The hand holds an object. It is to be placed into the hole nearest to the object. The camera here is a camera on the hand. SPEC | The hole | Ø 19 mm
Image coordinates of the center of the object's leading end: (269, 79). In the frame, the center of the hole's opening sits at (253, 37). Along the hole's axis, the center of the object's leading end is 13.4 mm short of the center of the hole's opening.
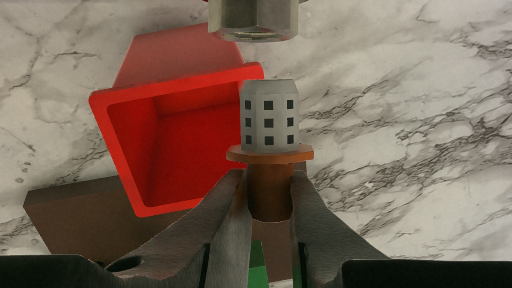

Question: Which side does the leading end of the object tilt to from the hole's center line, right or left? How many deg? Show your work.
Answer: Leading end at (269, 79)
30 mm back along its center line: (270, 179)
If it were straight, that would be at (268, 180)
The difference has a component of 3.0 px right
At about 3.32 px/mm, that's 3.0 / 3.32 = 0.9 mm
Its rear end leans asin(0.9 / 30) = 2° that way, so its leading end points left
=> left, 2 degrees
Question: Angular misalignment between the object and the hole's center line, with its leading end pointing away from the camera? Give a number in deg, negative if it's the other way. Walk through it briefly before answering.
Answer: If it were straight, the object would be seen about 87° from end-on
It's seen about 91° from end-on
Its rear end leans 91 - 87 = 4° farther from the camera, so its leading end points closer to the camera
=> -4
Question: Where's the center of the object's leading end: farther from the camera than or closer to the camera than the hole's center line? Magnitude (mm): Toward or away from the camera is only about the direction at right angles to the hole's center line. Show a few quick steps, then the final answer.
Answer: Leading end at (269, 79), hole at (253, 37)
Gap along the axis ≈ 13.4 mm
Pushed straight in, it lands at (270, 33)
Its miss has a component of 3.9 px closer to the camera
Scale that way ≈ 0.51 px/mm
Offset = 3.9 / 0.51 = 7.6 mm
=> closer, 7.6 mm
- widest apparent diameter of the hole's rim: 62 px
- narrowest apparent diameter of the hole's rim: 9 px
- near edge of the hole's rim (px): (252, 32)
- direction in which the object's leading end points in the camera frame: [-0.02, -0.99, -0.15]
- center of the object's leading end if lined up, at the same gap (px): (252, 80)
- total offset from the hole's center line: 9.2 mm
